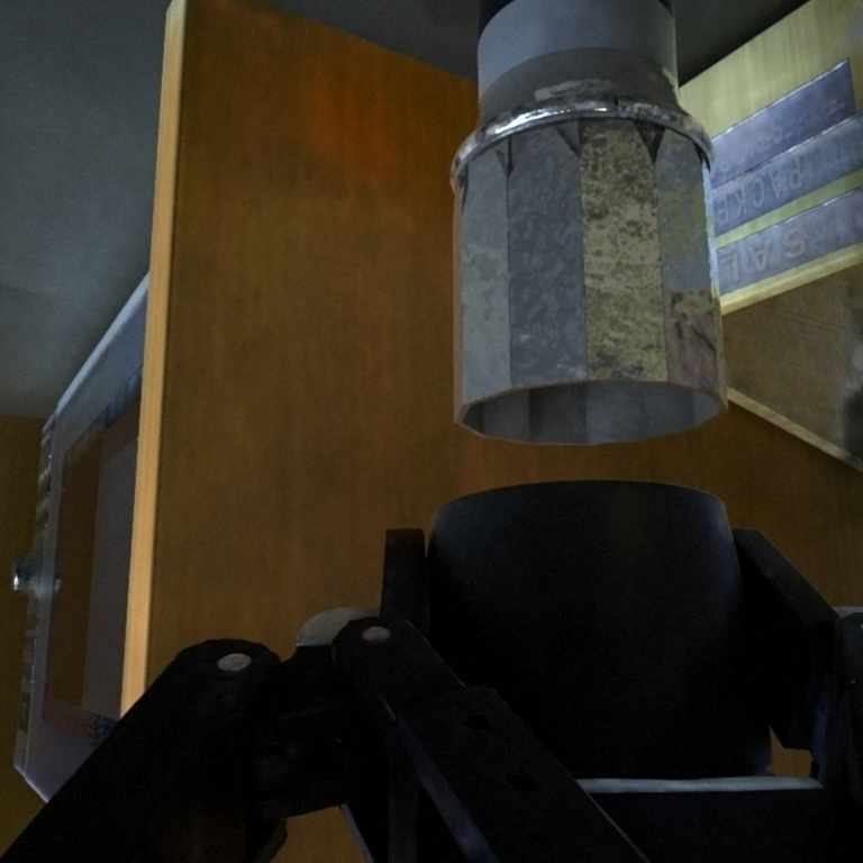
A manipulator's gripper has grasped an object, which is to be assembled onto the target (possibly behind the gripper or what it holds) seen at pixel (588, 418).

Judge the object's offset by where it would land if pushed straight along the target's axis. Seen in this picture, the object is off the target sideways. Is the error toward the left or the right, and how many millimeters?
Toward the left, 3.2 mm
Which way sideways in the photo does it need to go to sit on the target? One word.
right
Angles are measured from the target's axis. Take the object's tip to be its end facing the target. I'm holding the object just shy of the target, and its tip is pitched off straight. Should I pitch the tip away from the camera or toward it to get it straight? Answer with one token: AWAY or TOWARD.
TOWARD
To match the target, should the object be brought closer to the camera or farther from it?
Farther
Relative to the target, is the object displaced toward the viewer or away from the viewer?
Toward the viewer
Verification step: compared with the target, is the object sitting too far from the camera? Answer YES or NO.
NO
